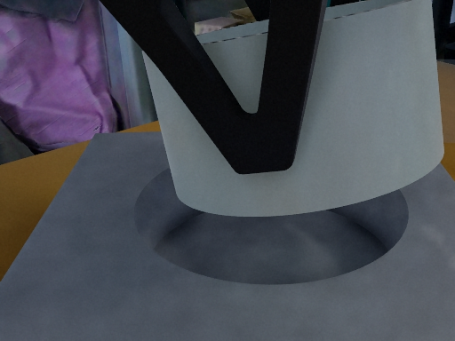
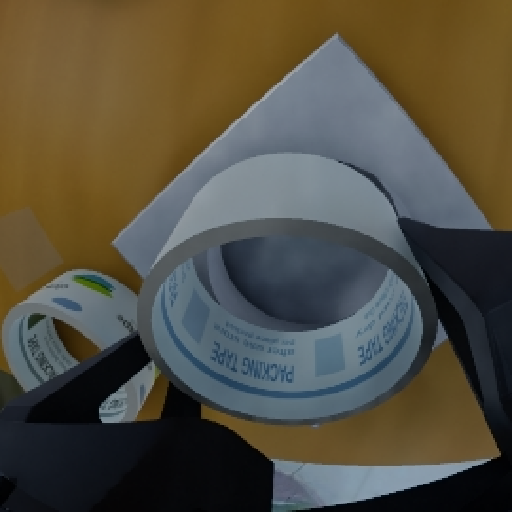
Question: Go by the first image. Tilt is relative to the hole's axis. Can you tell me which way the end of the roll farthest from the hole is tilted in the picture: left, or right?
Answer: Left
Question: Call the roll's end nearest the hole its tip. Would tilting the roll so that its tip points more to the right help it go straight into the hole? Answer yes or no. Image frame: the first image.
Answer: no
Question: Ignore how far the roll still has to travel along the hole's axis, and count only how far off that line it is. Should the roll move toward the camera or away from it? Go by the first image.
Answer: toward
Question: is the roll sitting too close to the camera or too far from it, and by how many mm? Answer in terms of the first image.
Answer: too far from the camera, 3.2 mm
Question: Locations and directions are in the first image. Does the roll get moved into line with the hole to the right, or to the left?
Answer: left
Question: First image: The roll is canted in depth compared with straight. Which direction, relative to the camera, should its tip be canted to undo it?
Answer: Away from the camera
